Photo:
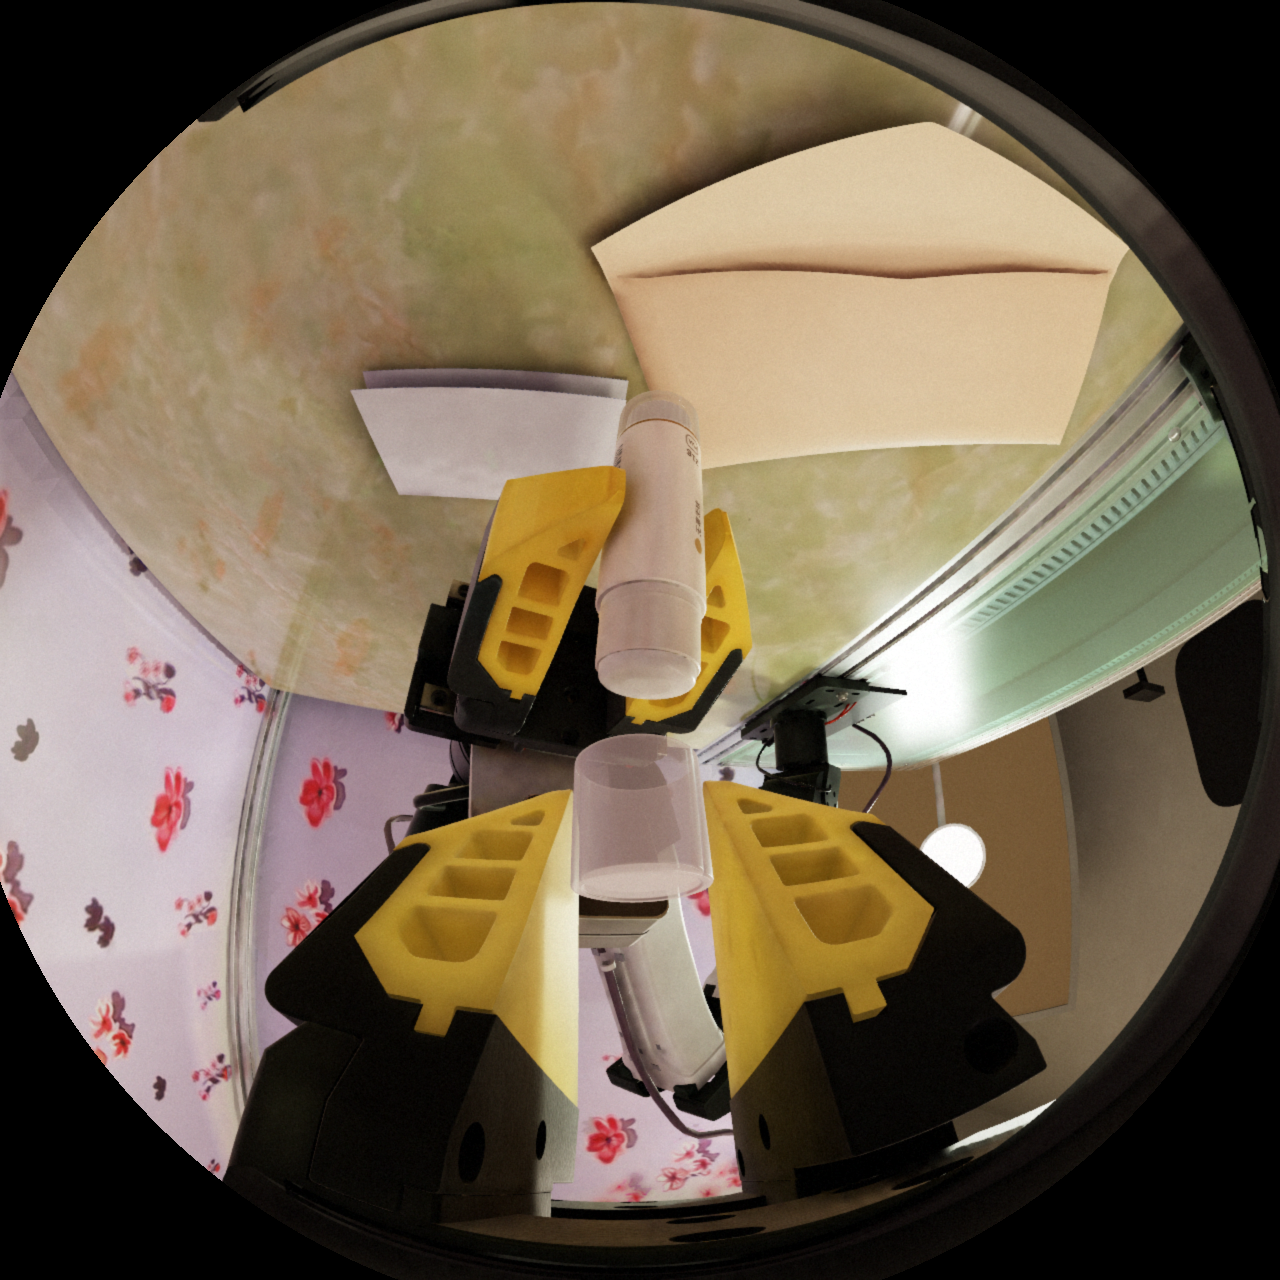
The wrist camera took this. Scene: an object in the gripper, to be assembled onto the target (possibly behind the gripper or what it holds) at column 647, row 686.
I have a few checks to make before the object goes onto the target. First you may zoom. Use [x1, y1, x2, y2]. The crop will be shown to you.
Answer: [450, 650, 760, 960]
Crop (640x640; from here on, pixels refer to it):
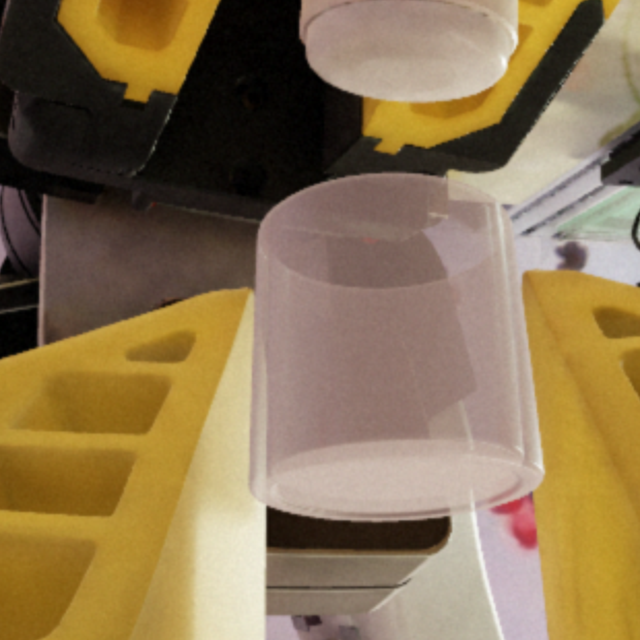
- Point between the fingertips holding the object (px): (390, 321)
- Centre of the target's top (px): (408, 75)

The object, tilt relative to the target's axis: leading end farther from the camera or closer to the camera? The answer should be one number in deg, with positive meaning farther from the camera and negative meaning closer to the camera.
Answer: 16
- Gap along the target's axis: 15.8 mm

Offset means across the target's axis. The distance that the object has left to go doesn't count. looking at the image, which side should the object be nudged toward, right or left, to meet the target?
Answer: right

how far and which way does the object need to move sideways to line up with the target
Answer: 1.7 mm right
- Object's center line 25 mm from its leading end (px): (396, 480)

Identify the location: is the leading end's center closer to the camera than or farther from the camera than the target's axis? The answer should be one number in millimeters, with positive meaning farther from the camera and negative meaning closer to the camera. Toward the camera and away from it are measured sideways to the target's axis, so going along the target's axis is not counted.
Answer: 4.4
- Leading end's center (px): (385, 237)
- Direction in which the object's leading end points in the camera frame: [-0.04, -0.73, 0.69]

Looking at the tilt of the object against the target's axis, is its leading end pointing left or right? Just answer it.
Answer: Left
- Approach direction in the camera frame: [0.03, -0.89, 0.46]
